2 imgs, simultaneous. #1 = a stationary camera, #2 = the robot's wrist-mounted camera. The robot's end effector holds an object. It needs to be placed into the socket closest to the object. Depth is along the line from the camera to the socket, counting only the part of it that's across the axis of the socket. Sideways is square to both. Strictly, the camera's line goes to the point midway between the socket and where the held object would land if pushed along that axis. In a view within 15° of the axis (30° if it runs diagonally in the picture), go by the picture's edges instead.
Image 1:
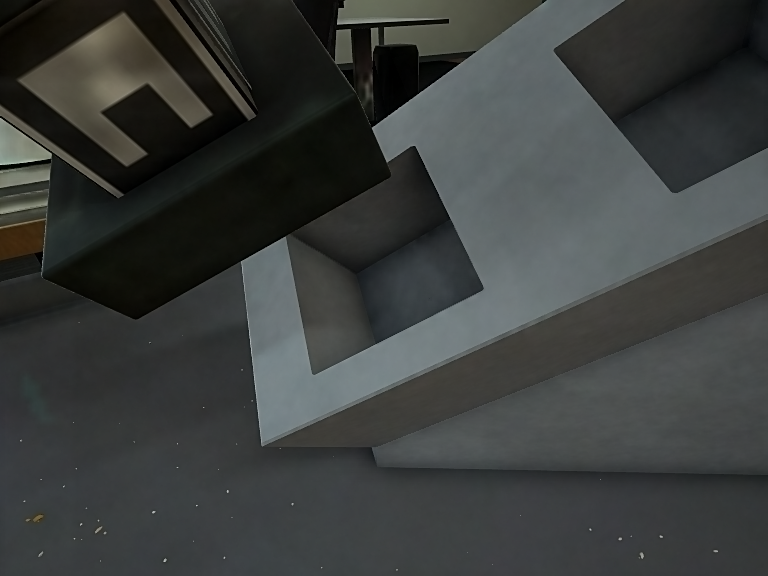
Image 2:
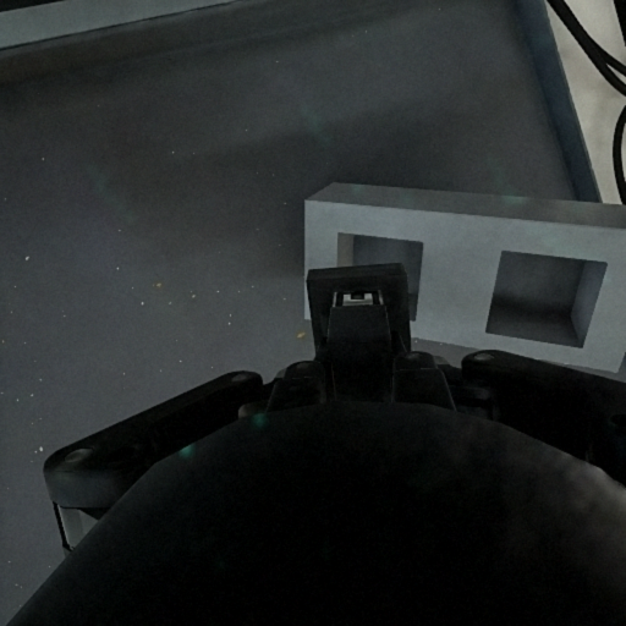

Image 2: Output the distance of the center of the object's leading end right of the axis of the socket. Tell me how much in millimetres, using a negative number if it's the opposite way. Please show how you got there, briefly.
Leading end at [359, 308], socket at [377, 277]
Gap along the axis ≈ 40.0 mm
Pushed straight in, it lands at [377, 277]
Its miss has a component of 0.2 px right
Scale that way ≈ 1.9 px/mm
Offset = 0.2 / 1.9 = 0.1 mm
Final answer: 0.1

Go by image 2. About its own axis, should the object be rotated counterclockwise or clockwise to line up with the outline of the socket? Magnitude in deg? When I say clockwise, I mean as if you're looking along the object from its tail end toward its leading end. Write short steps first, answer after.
Across its leading end, its midline runs from [313, 311] to [407, 305]
Matched to the socket, that would run from [313, 306] to [407, 311]
So it's rolled about 8° counterclockwise
Final answer: 8° clockwise

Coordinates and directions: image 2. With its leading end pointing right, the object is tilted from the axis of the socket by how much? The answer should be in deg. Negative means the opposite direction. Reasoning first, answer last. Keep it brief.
Leading end at [359, 308]
50 mm back along its center line: [360, 368]
If it were straight, that would be at [326, 367]
The difference has a component of 29.7 px right
At about 2.86 px/mm, that's 29.7 / 2.86 = 10.4 mm
Its tail end leans asin(10.4 / 50) = 12° that way, so its leading end points left
Final answer: -12

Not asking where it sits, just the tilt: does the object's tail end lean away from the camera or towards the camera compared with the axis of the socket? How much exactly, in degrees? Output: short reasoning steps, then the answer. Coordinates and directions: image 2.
Leading end at [359, 308]
50 mm back along its center line: [360, 368]
If it were straight, that would be at [326, 367]
The difference has a component of 13.2 px towards the camera
At about 2.3 px/mm, that's 13.2 / 2.3 = 5.7 mm
Its tail end leans asin(5.7 / 50) = 7° that way, so its leading end points away from the camera
Final answer: 7° towards
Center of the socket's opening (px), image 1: [366, 255]
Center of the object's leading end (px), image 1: [234, 162]
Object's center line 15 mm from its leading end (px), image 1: [166, 86]
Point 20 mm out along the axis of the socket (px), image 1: [312, 218]
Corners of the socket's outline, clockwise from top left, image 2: [337, 232], [425, 241], [415, 321], [334, 308]
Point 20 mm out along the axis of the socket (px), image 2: [369, 292]
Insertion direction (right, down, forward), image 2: [0.33, -0.42, 0.85]
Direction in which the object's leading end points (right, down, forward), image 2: [0.09, -0.43, 0.90]
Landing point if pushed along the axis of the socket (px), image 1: [366, 253]
